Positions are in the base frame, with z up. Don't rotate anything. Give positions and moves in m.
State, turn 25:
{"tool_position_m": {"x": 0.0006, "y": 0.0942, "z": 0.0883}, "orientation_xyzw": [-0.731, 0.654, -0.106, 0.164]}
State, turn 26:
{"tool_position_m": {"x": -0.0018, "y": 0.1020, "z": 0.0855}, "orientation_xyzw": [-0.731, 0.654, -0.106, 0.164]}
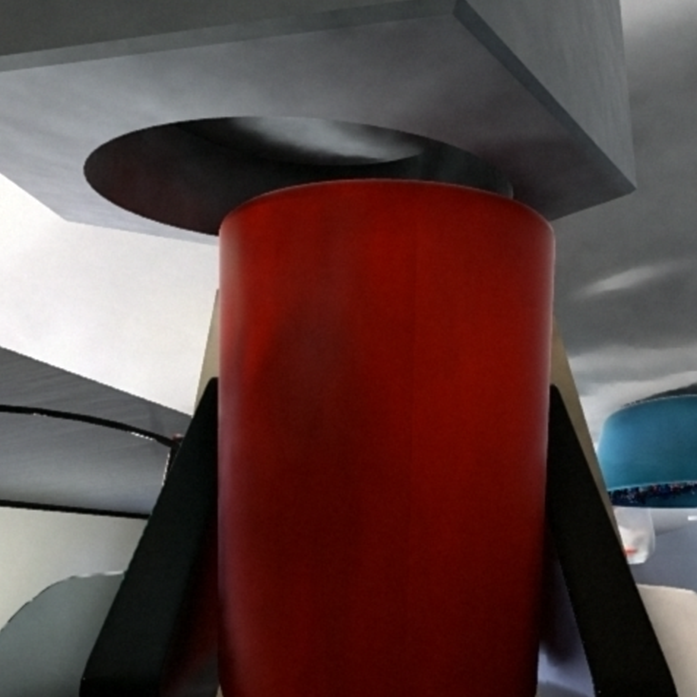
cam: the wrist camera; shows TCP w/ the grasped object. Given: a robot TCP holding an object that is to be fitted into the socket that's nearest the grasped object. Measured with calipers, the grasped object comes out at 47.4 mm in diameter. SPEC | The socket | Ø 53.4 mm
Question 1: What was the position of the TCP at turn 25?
{"x": 0.0006, "y": 0.0942, "z": 0.0883}

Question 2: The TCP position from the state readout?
{"x": -0.0018, "y": 0.1020, "z": 0.0855}
